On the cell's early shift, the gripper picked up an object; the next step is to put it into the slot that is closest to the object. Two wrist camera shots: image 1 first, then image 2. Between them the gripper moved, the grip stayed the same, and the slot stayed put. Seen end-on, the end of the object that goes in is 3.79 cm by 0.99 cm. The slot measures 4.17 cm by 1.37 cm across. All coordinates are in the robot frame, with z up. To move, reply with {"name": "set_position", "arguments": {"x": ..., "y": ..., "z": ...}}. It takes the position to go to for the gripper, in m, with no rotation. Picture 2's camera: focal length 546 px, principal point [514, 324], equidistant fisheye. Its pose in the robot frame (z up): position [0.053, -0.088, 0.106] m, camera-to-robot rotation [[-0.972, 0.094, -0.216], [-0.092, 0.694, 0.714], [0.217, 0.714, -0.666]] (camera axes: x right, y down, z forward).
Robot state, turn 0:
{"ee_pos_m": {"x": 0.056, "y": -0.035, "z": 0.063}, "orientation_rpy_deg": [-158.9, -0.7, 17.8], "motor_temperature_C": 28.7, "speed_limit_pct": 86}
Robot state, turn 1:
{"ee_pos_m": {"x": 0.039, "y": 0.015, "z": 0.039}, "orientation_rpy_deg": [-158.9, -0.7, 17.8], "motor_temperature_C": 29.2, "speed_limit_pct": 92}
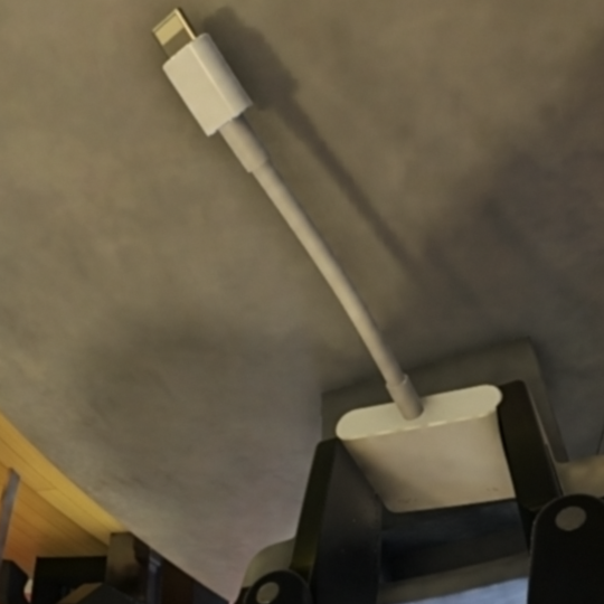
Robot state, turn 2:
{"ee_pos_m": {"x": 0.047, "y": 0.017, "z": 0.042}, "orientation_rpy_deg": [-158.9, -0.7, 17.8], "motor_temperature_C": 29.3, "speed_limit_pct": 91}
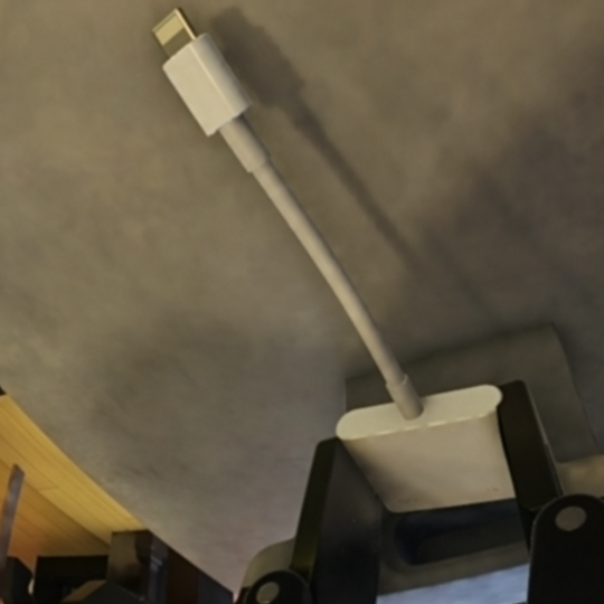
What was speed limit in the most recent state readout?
91%

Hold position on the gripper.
{"name": "set_position", "arguments": {"x": 0.047, "y": 0.017, "z": 0.042}}

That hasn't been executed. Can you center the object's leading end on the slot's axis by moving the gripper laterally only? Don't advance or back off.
{"name": "set_position", "arguments": {"x": 0.045, "y": 0.017, "z": 0.049}}
